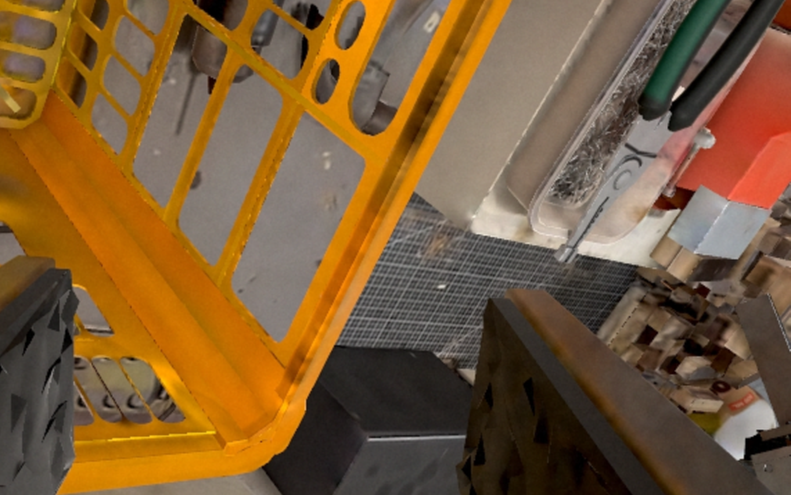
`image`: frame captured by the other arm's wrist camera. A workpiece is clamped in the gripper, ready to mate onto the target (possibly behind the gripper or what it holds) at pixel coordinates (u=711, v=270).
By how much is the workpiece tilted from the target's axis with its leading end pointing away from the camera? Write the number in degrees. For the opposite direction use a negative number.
-1
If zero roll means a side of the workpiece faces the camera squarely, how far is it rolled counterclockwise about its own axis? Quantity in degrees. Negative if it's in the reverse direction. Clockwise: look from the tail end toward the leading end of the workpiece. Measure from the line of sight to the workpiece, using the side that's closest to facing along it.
9
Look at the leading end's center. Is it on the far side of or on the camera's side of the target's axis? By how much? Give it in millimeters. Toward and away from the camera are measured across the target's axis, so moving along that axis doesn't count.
Can't tell exactly from this view: somewhere between 9.0 mm to the camera's side and 2.0 mm to the far side. A closer look or another angle would help.
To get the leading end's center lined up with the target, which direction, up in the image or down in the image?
Up
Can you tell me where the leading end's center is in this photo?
(748, 298)
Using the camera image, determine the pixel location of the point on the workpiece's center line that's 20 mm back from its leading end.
(772, 313)
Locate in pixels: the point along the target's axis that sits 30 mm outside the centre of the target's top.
(745, 292)
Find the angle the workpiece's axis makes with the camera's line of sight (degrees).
72
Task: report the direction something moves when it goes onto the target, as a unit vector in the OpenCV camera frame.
[-0.50, -0.58, 0.64]
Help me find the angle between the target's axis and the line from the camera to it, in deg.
68
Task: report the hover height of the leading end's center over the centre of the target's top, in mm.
35.0
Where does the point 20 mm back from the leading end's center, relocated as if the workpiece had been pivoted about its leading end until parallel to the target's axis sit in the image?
(772, 313)
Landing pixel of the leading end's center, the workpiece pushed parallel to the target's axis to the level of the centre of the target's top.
(709, 272)
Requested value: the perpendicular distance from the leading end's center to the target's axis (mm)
2.5
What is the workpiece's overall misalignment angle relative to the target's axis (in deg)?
1
